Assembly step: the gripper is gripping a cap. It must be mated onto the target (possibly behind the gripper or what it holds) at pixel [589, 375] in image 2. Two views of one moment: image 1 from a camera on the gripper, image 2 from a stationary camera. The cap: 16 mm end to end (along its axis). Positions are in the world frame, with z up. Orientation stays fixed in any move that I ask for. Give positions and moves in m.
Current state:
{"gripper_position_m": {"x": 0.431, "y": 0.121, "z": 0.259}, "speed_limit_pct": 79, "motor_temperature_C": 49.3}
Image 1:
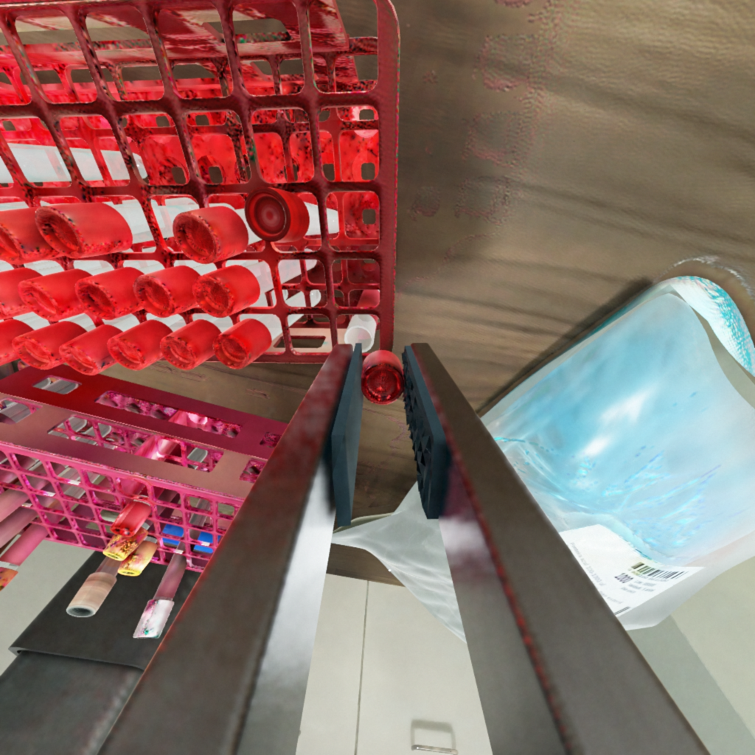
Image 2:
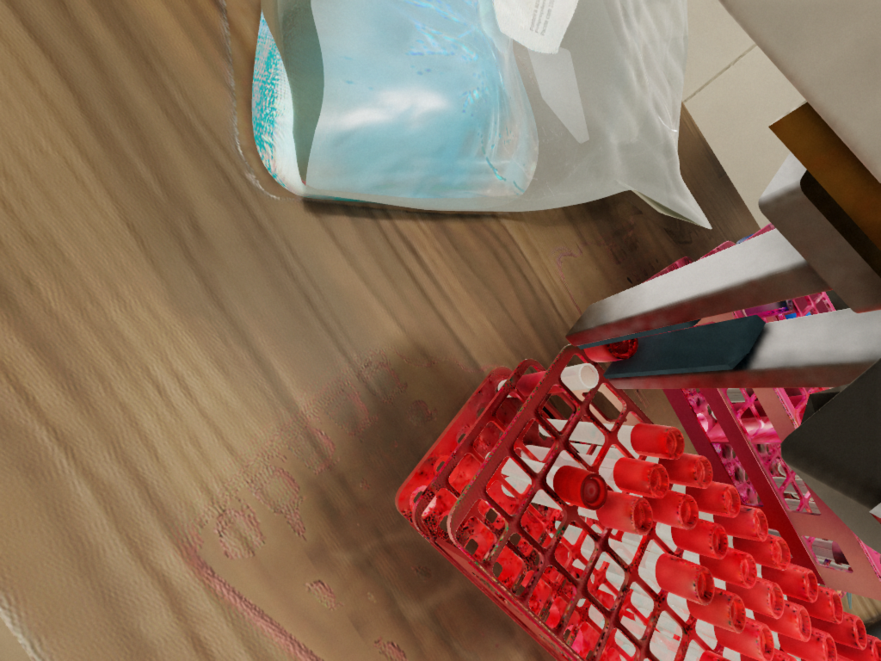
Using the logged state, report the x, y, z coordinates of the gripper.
{"x": 0.431, "y": 0.121, "z": 0.259}

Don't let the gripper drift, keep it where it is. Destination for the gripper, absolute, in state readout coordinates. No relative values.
{"x": 0.431, "y": 0.121, "z": 0.259}

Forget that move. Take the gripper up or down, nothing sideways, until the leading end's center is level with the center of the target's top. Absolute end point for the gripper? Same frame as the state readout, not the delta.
{"x": 0.431, "y": 0.121, "z": 0.251}
